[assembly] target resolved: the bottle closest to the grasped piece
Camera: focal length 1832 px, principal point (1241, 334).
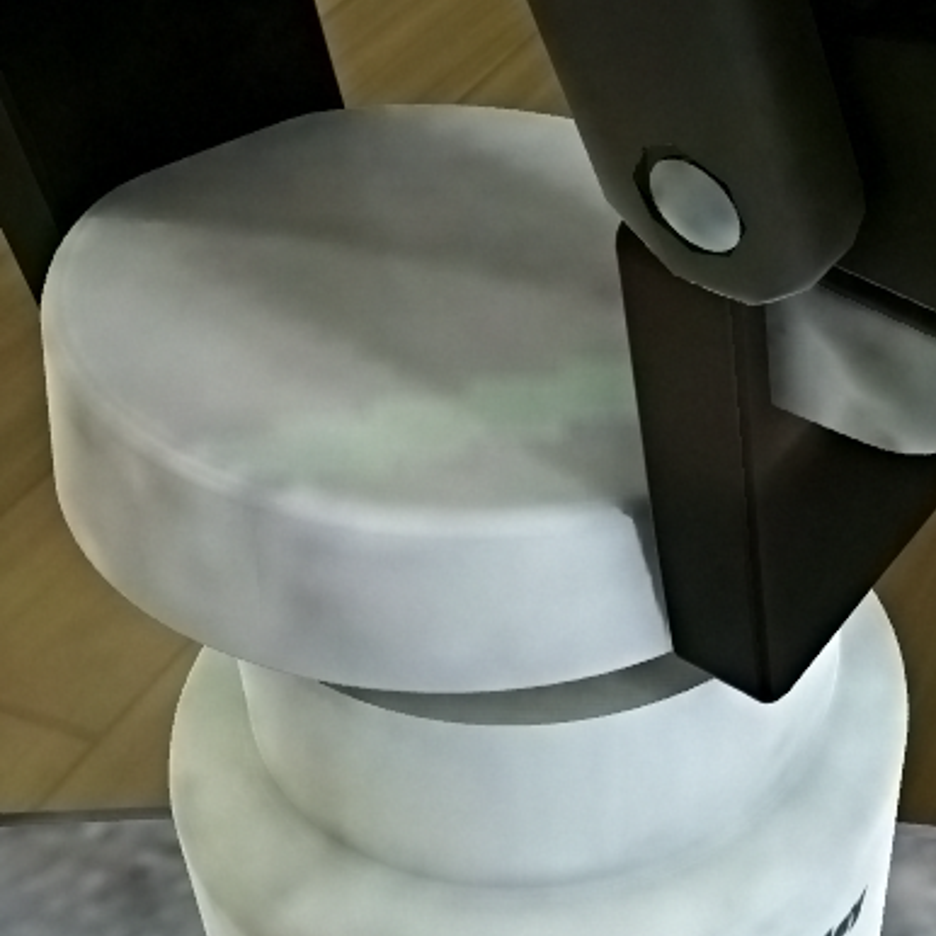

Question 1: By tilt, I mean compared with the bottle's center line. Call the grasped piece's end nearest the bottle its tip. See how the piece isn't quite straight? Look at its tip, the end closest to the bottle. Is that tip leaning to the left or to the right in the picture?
Left
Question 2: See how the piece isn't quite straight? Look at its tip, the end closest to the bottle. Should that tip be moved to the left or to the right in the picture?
Right
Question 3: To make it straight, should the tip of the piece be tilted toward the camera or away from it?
The tip should be tilted 5° away from the camera.
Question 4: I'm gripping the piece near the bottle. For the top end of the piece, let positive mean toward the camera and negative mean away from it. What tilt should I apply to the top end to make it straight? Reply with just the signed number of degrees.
5
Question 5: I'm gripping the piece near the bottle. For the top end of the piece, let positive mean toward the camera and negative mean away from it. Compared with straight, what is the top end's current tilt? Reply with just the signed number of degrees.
-5
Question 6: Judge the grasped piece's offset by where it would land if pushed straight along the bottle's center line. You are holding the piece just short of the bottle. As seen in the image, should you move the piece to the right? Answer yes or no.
Yes
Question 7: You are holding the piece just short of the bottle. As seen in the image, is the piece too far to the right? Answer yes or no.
No
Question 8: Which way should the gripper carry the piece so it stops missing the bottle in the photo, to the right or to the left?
It should carry it to the right.
